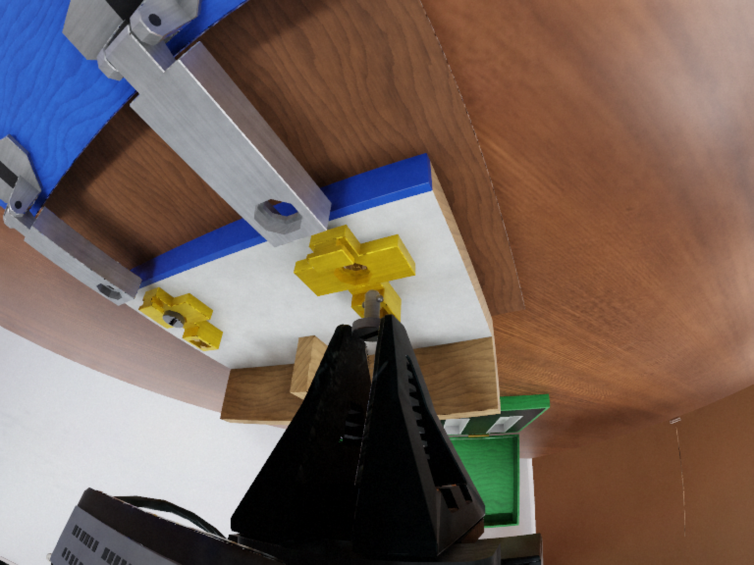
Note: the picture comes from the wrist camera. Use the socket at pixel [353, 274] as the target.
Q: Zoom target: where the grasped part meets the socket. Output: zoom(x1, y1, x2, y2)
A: zoom(280, 200, 440, 360)
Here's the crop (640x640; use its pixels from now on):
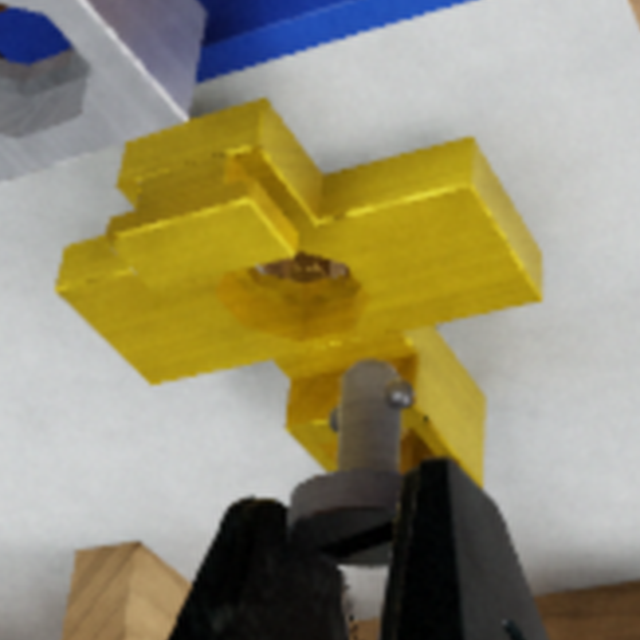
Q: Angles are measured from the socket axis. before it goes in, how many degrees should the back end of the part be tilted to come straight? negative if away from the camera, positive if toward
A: +4.1°
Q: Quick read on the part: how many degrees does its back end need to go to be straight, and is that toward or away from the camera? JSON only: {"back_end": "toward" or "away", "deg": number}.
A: {"back_end": "toward", "deg": 4.1}
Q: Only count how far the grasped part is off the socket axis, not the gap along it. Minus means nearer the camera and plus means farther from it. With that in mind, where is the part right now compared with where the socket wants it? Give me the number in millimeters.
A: -3.3 mm
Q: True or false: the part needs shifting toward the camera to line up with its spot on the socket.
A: False
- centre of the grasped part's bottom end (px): [372, 367]
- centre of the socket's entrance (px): [292, 296]
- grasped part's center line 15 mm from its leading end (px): [366, 507]
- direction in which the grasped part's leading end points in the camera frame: [0.03, -0.86, 0.51]
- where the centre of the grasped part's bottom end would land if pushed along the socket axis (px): [378, 286]
